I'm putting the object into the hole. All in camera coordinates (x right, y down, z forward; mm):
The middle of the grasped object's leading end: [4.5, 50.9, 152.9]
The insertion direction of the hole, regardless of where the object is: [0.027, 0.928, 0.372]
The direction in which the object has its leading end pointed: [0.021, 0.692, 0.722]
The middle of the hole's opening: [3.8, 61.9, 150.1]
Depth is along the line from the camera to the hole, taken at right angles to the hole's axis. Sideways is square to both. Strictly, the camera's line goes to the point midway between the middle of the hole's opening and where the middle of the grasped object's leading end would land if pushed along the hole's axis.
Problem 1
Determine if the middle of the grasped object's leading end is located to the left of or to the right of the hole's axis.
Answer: right

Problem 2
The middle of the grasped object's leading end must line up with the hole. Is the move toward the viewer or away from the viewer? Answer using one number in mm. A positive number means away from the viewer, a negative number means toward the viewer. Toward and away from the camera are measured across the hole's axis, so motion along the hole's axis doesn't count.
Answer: -6.7

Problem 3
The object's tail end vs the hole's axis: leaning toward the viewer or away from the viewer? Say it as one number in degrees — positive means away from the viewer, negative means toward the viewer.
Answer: -24
